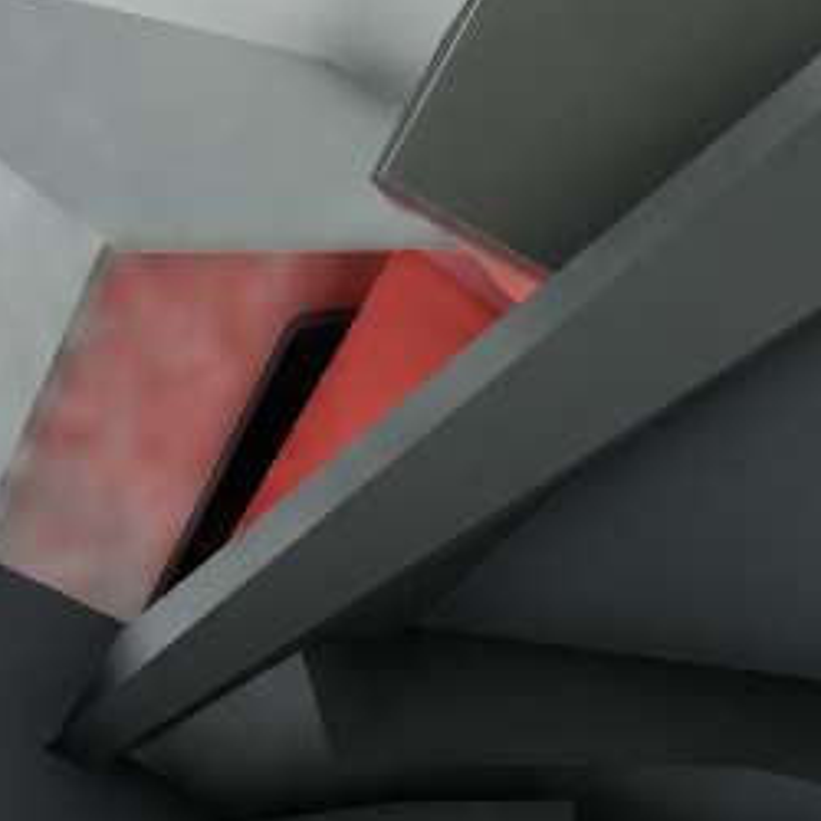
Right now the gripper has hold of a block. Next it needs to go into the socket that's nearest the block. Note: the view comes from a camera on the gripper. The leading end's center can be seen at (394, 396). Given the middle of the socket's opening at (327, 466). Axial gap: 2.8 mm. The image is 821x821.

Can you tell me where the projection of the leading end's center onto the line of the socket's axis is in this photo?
(348, 482)
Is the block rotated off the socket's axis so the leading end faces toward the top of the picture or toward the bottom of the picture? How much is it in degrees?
up, 1°
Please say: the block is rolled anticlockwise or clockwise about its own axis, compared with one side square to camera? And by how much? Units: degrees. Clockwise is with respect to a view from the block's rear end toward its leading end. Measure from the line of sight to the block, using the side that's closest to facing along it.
anticlockwise, 21°
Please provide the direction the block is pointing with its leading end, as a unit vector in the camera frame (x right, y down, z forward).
[-0.78, -0.59, 0.21]
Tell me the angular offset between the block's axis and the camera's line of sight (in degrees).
71°
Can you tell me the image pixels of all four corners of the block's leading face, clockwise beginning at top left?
(393, 238), (555, 247), (396, 506), (202, 574)
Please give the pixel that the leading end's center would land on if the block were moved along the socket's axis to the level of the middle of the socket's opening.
(373, 380)
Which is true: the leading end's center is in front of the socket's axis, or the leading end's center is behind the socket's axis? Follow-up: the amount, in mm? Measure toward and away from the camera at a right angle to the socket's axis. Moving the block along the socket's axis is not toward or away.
in front, 4.5 mm
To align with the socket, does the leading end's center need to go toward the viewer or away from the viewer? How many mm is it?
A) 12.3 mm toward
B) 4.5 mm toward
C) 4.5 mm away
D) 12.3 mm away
C
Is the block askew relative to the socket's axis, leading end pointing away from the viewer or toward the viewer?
toward
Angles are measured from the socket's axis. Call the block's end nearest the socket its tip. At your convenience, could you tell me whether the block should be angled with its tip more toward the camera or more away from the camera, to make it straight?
Away
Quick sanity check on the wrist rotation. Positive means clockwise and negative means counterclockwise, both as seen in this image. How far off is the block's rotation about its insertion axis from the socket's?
2°
